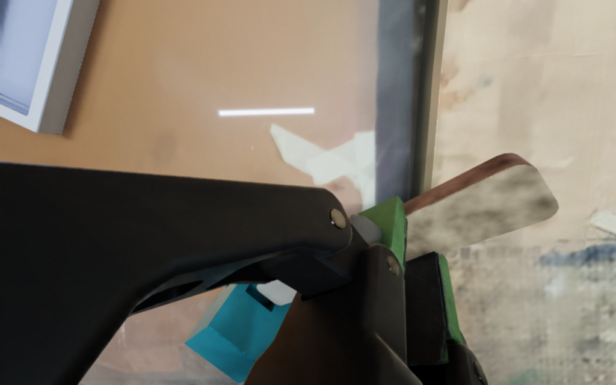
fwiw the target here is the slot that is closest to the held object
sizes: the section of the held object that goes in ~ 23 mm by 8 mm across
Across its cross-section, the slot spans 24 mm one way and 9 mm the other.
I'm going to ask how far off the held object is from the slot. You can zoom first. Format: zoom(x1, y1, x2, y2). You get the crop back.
zoom(210, 260, 310, 360)
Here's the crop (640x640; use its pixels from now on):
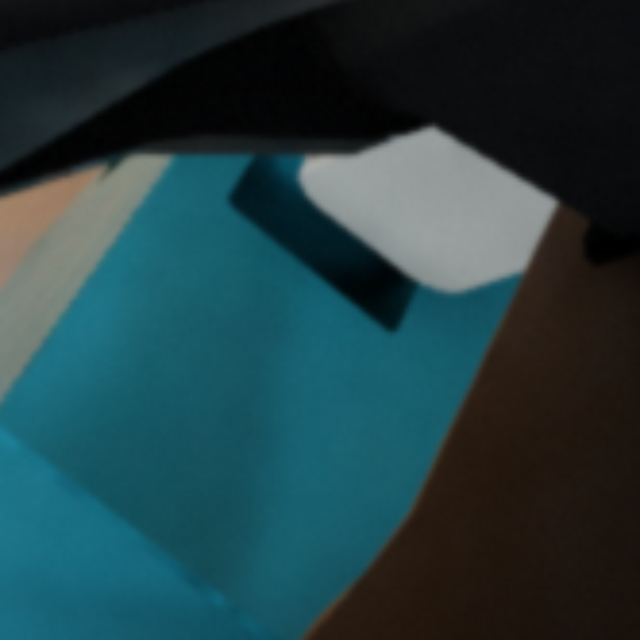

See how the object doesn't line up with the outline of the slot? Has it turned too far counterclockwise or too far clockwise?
counterclockwise

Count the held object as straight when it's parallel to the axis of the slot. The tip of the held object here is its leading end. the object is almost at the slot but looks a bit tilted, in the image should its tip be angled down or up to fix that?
its tip should be angled down.

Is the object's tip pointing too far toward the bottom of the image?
No

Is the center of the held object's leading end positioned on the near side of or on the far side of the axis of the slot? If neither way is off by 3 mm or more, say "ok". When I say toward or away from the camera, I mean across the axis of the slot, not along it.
ok
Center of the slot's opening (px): [330, 233]
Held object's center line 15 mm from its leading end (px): [460, 173]
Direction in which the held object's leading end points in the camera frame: [-0.67, 0.50, 0.55]
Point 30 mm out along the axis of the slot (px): [474, 135]
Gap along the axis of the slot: 10 mm
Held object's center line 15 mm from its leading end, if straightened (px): [450, 158]
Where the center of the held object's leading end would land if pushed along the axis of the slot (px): [332, 237]
